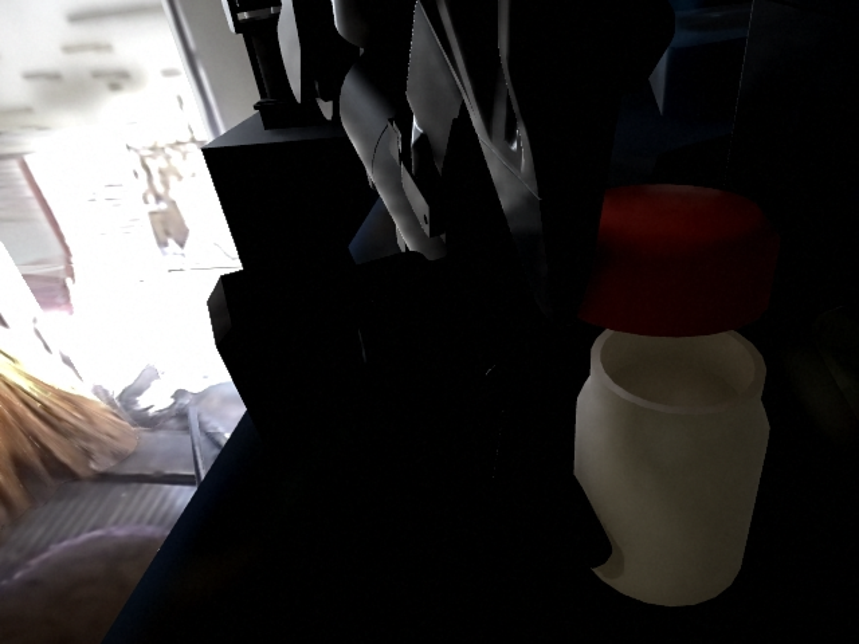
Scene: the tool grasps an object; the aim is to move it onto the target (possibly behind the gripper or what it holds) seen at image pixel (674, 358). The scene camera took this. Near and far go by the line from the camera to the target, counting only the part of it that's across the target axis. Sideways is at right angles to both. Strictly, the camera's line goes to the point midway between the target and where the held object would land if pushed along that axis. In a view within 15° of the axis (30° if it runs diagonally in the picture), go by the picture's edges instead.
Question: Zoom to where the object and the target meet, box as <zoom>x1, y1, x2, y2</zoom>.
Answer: <zoom>440, 110, 840, 510</zoom>
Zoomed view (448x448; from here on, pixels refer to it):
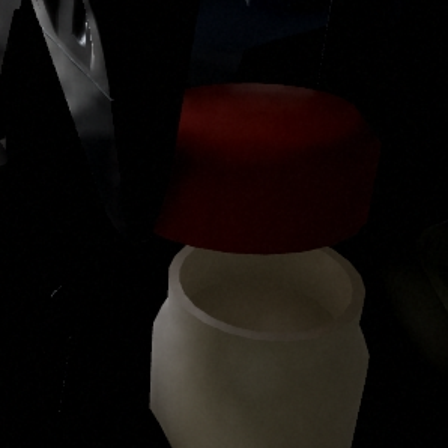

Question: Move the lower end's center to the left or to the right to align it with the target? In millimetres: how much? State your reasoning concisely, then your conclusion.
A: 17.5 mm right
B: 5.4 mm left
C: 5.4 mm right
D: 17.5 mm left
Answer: Lower end at (238, 199), target at (262, 278)
Gap along the axis ≈ 13.8 mm
Pushed straight on, it lands at (233, 259)
Its miss has a component of 30.2 px to the left
Scale that way ≈ 5.62 px/mm
Offset = 30.2 / 5.62 = 5.4 mm
So: C

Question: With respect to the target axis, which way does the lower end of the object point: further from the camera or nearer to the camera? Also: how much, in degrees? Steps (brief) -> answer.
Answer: If it were straight, the object would be seen about 59° from end-on
It's seen about 66° from end-on
Its back end leans 66 - 59 = 7° further from the camera, so its lower end points nearer to the camera
So: 7° nearer

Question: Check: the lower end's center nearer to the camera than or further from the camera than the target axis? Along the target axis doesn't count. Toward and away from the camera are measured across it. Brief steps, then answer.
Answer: Lower end at (238, 199), target at (262, 278)
Gap along the axis ≈ 13.8 mm
Pushed straight on, it lands at (233, 259)
Its miss has a component of 15.8 px further from the camera
Scale that way ≈ 3.1 px/mm
Offset = 15.8 / 3.1 = 5.1 mm
So: Further

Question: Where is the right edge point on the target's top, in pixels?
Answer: (366, 289)

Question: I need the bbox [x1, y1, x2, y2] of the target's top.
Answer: [168, 228, 365, 340]

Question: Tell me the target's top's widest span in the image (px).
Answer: 198

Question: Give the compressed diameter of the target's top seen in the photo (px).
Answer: 111

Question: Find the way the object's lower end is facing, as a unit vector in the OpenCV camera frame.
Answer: [0.09, 0.88, 0.46]

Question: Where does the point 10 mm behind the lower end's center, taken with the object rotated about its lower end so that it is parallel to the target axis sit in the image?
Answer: (243, 150)
